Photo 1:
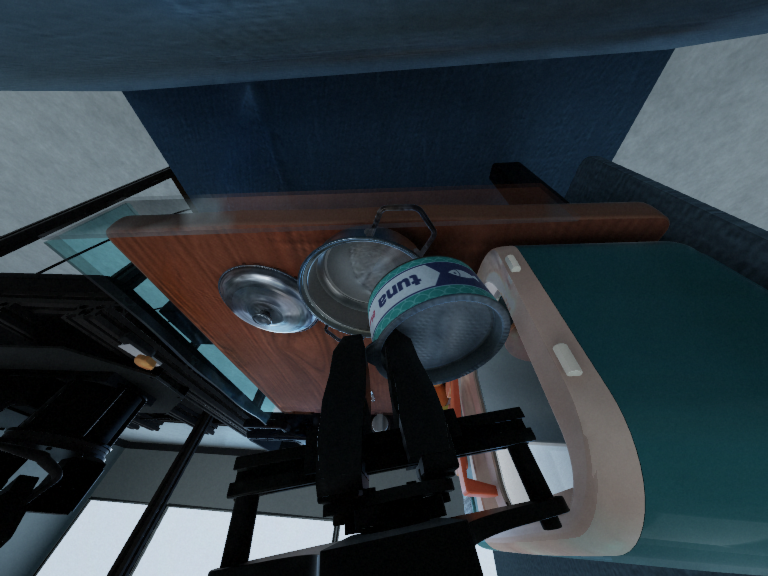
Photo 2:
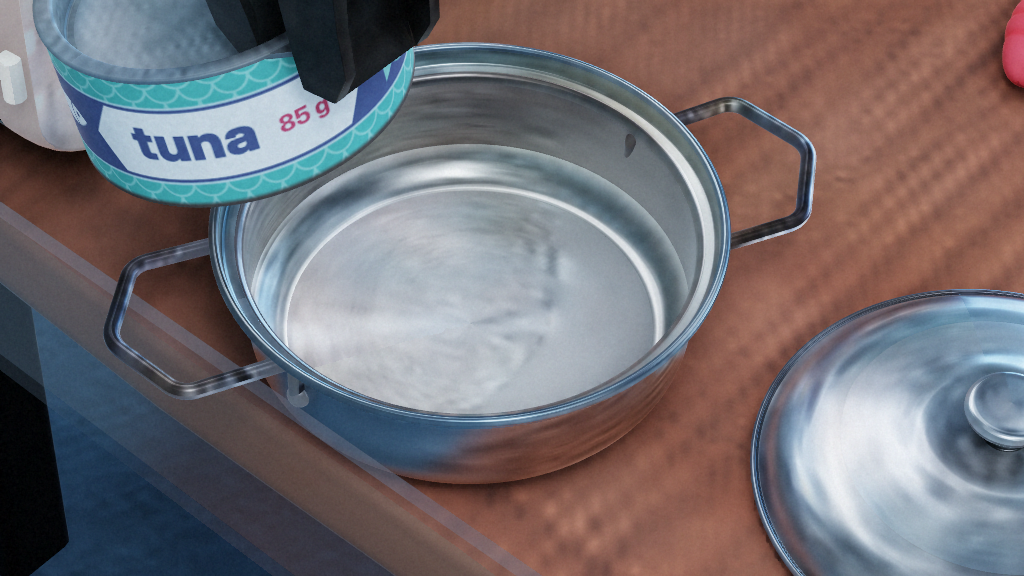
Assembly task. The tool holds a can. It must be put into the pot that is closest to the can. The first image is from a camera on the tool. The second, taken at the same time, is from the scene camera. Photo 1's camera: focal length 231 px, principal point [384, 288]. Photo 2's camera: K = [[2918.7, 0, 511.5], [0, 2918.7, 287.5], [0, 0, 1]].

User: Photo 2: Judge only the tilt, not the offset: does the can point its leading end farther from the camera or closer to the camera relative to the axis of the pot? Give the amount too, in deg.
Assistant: 6° closer

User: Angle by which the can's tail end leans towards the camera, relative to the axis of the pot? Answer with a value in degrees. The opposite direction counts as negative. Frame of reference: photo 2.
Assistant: -6

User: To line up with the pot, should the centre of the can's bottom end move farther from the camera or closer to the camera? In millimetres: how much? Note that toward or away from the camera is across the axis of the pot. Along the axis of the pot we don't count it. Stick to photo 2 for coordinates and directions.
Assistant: 11.1 mm closer

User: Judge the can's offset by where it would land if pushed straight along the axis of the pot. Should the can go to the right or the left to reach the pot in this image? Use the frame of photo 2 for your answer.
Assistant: The right

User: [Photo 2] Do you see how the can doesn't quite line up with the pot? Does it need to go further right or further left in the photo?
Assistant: It needs to go further right.

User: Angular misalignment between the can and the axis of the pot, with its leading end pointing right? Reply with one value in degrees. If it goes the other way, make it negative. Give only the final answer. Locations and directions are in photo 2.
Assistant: +12
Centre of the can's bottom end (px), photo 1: [423, 303]
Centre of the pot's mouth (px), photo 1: [367, 298]
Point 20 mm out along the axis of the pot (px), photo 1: [364, 319]
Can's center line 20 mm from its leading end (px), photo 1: [434, 329]
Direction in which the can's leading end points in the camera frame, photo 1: [-0.16, -0.61, 0.78]
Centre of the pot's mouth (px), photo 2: [470, 220]
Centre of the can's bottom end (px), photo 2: [250, 95]
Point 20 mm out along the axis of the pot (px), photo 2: [470, 148]
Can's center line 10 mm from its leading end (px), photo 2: [236, 55]
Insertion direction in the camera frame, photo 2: [-0.01, 0.67, 0.75]
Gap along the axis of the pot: 24.7 mm
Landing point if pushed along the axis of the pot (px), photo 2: [256, 186]
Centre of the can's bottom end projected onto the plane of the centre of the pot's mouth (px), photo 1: [420, 275]

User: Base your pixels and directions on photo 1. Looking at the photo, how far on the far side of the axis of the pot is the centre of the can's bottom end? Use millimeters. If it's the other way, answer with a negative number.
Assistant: -23.5

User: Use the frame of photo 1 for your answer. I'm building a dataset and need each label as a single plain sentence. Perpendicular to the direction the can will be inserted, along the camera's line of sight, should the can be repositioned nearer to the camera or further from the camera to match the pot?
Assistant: It should be repositioned further from the camera.

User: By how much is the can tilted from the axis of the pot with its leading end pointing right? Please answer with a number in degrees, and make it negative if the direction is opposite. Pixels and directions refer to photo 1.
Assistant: -13

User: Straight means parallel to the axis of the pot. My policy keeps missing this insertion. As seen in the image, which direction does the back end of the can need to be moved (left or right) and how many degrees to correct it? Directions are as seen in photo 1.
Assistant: Left, 13 degrees
